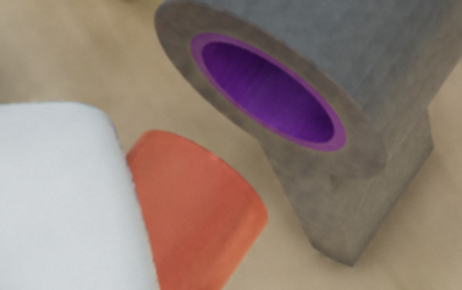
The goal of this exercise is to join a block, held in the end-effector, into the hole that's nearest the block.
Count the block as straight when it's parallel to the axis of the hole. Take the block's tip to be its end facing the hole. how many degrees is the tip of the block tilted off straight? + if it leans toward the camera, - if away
-3°
